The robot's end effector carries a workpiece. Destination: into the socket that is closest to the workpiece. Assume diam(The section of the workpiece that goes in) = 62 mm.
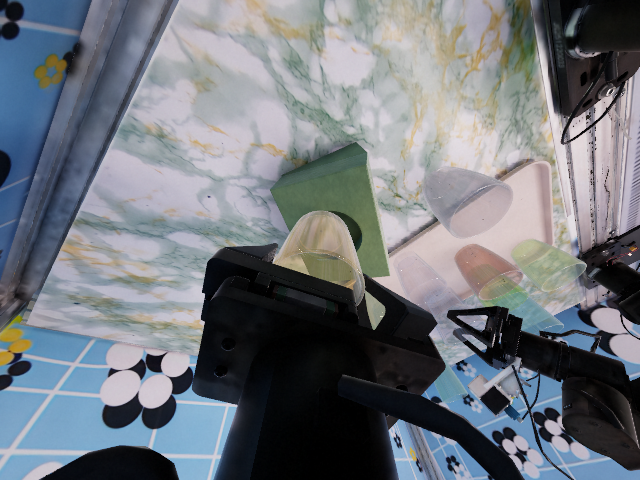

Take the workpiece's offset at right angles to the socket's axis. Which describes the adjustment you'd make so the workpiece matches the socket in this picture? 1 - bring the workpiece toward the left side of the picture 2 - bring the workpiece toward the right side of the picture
2
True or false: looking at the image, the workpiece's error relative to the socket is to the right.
False
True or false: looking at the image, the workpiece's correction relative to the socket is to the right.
True
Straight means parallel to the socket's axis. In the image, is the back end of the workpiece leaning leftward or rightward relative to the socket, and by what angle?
Rightward, 7°
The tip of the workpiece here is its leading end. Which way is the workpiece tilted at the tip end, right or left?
Left
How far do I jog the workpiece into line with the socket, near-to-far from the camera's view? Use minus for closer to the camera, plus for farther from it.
+10 mm
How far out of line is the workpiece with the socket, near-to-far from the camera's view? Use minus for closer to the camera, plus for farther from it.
-10 mm
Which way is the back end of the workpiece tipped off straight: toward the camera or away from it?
The back end is tipped toward the camera.
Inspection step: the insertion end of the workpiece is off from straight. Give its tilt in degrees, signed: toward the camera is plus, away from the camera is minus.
-4°
